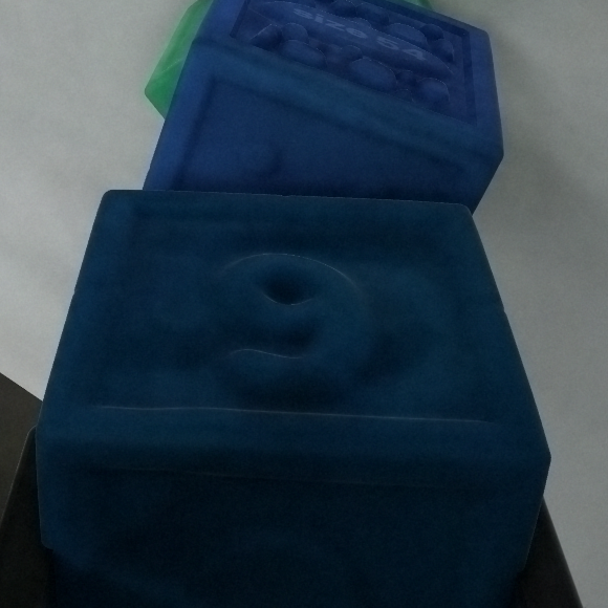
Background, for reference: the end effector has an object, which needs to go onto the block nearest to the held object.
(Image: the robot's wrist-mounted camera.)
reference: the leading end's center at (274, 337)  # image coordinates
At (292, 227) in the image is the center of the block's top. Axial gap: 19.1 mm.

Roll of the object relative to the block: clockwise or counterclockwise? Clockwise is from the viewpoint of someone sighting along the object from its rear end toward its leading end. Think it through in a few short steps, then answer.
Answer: Across its leading end, its midline runs from (105, 328) to (445, 345)
Matched to the block, that would run from (111, 290) to (431, 382)
So it's rolled about 16° counterclockwise
Final answer: Counterclockwise
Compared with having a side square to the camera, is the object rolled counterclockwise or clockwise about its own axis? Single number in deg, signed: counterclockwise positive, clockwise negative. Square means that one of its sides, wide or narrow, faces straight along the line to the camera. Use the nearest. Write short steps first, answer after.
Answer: Across its leading end, its midline runs from (105, 328) to (445, 345)
Square to the camera, that would run from (106, 337) to (446, 336)
So it's rolled about 4° clockwise
Final answer: -4
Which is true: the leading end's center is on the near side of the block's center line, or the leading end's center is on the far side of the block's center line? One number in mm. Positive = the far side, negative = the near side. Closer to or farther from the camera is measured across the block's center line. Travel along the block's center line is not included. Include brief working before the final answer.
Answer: Leading end at (274, 337), block at (292, 227)
Gap along the axis ≈ 19.1 mm
Pushed straight on, it lands at (288, 270)
Its miss has a component of 42.9 px to the far side
Scale that way ≈ 4.73 px/mm
Offset = 42.9 / 4.73 = 9.1 mm
Final answer: 9.1
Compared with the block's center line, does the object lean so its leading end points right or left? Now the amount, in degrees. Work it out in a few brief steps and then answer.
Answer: Leading end at (274, 337)
50 mm back along its center line: (278, 590)
If it were straight, that would be at (220, 591)
The difference has a component of 56.0 px right
At about 8.34 px/mm, that's 56.0 / 8.34 = 6.7 mm
Its rear end leans asin(6.7 / 50) = 8° that way, so its leading end points left
Final answer: 8° left
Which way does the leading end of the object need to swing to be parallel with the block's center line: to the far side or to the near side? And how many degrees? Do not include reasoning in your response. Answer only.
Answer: 2° to the near side
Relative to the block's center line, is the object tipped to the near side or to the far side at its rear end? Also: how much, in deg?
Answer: 2° to the near side
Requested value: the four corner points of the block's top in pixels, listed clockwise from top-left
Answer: (190, 36), (509, 154), (378, 389), (108, 289)
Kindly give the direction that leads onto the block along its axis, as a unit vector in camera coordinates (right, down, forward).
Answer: [0.19, -0.51, 0.84]
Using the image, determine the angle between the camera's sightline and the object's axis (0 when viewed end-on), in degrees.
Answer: 37
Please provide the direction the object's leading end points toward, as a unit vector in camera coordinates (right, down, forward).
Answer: [0.05, -0.50, 0.87]
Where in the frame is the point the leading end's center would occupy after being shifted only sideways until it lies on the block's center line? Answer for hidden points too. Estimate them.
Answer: (278, 291)
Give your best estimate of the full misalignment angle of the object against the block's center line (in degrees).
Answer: 8
